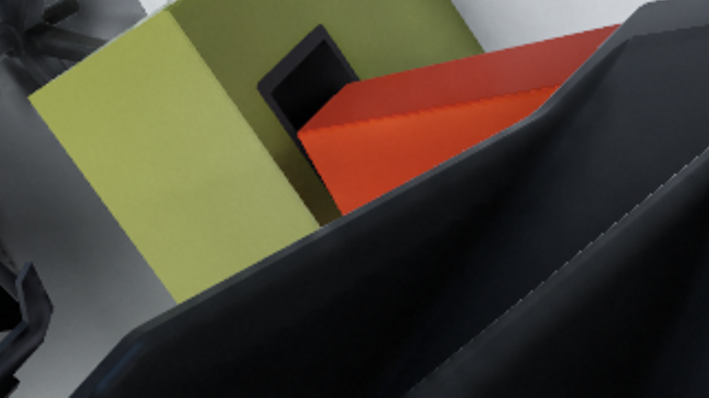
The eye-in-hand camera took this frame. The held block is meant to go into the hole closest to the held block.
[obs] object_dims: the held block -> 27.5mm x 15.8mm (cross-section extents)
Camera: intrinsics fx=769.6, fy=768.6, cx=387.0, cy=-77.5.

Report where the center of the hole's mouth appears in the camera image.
(345, 131)
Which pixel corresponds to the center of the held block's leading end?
(357, 171)
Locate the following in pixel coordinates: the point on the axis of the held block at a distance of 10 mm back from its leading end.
(398, 166)
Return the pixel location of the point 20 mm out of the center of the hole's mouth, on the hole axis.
(420, 101)
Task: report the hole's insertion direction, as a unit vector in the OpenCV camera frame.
[-0.73, 0.43, 0.54]
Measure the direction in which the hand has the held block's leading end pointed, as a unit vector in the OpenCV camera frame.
[-0.73, 0.29, 0.62]
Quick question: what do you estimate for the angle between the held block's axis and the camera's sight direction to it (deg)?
45
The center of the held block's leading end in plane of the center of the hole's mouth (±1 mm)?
no
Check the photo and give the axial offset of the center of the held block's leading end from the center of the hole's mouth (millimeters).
9
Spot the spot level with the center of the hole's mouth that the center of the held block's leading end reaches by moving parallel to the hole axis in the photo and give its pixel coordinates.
(324, 183)
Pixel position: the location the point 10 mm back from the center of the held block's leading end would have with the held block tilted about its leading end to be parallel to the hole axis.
(397, 156)
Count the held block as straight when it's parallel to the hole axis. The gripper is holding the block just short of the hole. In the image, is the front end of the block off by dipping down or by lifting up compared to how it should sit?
up
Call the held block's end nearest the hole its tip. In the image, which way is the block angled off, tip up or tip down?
Tip up
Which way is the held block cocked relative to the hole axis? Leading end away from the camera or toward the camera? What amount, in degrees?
4° away
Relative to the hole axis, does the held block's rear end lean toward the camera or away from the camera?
toward
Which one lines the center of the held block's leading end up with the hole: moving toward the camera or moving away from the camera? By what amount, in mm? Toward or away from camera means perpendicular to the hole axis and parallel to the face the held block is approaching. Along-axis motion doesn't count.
10 mm away
